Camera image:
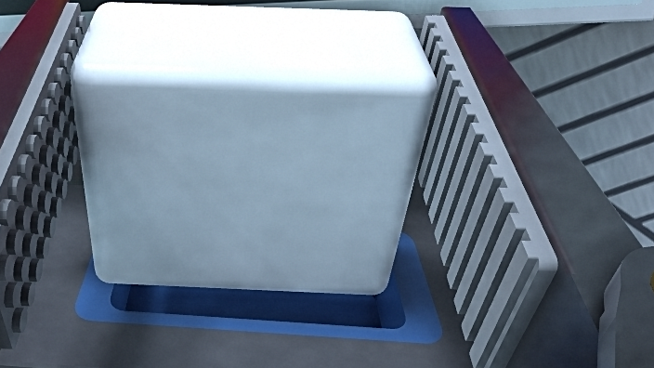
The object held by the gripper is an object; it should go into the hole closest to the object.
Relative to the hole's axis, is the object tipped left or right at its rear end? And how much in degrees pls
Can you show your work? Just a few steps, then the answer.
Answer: Leading end at (240, 247)
50 mm back along its center line: (252, 37)
If it were straight, that would be at (254, 23)
The difference has a component of 0.8 px left
At about 5.84 px/mm, that's 0.8 / 5.84 = 0.1 mm
Its rear end leans asin(0.1 / 50) = 0° that way
So: 0°
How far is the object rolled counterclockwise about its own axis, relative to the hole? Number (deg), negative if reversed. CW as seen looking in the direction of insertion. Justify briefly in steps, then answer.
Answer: Across its leading end, its midline runs from (107, 241) to (375, 253)
Matched to the hole, that would run from (107, 240) to (375, 255)
So it's rolled about 1° counterclockwise
So: 1
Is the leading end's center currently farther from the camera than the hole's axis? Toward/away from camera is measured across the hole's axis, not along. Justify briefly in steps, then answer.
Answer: Leading end at (240, 247), hole at (256, 271)
Gap along the axis ≈ 8.2 mm
Pushed straight in, it lands at (238, 277)
Its miss has a component of 7.5 px closer to the camera
Scale that way ≈ 3.09 px/mm
Offset = 7.5 / 3.09 = 2.4 mm
So: no
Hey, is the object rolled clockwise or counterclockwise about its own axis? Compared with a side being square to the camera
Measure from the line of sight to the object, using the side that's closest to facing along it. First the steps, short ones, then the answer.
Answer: Across its leading end, its midline runs from (107, 241) to (375, 253)
Square to the camera, that would run from (108, 238) to (375, 256)
So it's rolled about 2° counterclockwise
So: counterclockwise
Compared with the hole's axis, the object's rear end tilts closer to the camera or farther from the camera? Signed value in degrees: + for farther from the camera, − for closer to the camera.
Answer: -6
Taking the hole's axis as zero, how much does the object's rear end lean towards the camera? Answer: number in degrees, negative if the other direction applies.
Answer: 6
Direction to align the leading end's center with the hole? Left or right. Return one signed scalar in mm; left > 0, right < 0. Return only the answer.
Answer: -3.9
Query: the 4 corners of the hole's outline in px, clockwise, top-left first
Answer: (131, 222), (384, 238), (408, 330), (107, 309)
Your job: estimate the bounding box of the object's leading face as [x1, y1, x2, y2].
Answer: [96, 202, 385, 300]
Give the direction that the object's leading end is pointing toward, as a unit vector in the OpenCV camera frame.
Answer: [-0.02, 0.81, 0.58]
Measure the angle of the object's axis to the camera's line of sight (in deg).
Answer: 44°
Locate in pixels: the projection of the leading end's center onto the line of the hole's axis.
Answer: (259, 242)
